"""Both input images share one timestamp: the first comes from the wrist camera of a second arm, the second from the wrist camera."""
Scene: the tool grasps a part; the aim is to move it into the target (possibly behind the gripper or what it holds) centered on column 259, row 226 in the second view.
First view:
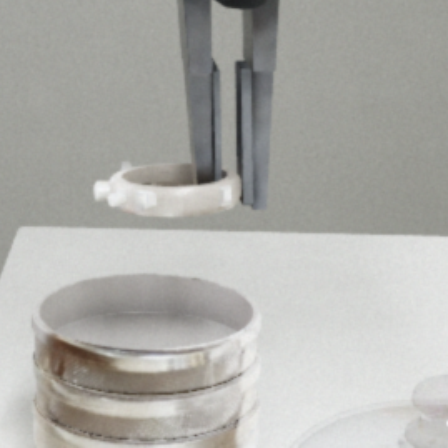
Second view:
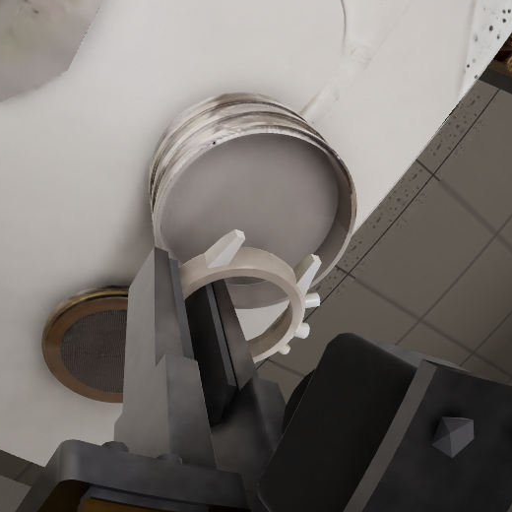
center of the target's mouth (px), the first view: (146, 310)
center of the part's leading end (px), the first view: (175, 204)
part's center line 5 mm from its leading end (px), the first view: (174, 187)
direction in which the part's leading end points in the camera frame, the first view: [0.02, 0.99, 0.10]
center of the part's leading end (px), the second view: (229, 301)
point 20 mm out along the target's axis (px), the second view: (274, 259)
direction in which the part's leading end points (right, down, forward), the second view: [-0.11, -0.45, 0.88]
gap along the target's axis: 2.88 cm
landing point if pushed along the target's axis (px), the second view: (214, 248)
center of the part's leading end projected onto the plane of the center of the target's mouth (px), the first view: (173, 294)
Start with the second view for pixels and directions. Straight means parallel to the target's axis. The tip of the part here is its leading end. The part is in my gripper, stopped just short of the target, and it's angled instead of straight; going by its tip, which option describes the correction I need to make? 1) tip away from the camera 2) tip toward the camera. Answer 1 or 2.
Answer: 1
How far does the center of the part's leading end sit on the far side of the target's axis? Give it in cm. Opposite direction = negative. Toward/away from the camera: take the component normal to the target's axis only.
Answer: 0.17
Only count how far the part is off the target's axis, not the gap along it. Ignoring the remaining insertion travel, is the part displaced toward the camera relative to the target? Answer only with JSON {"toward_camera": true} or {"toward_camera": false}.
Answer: {"toward_camera": false}
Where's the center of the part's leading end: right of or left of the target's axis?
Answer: left
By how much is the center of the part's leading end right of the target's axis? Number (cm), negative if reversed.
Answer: -1.63
